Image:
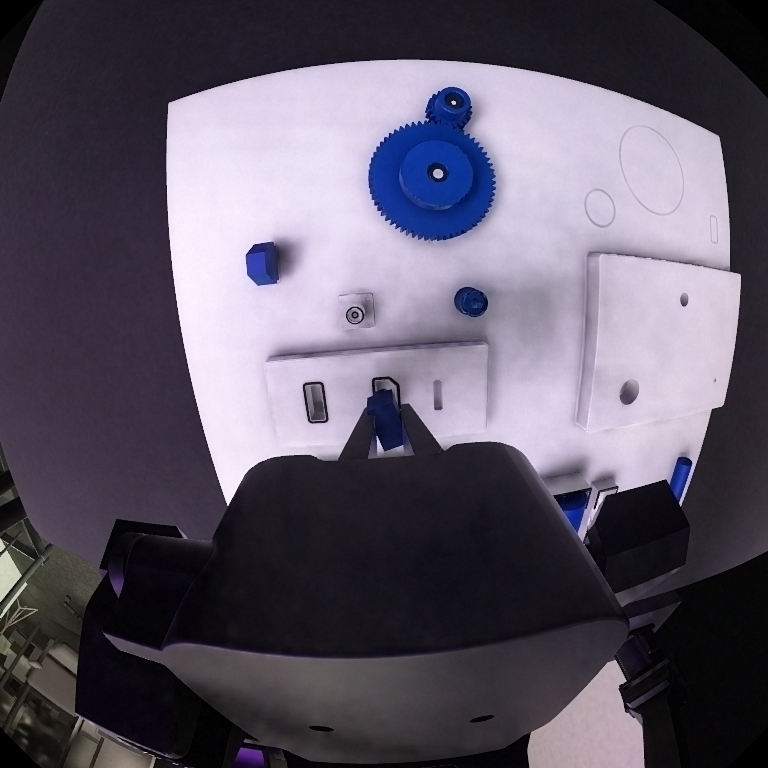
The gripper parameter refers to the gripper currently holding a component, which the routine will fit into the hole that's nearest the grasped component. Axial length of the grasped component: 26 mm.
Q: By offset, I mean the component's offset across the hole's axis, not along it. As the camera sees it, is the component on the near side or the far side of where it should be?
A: the far side
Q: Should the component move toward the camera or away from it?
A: toward
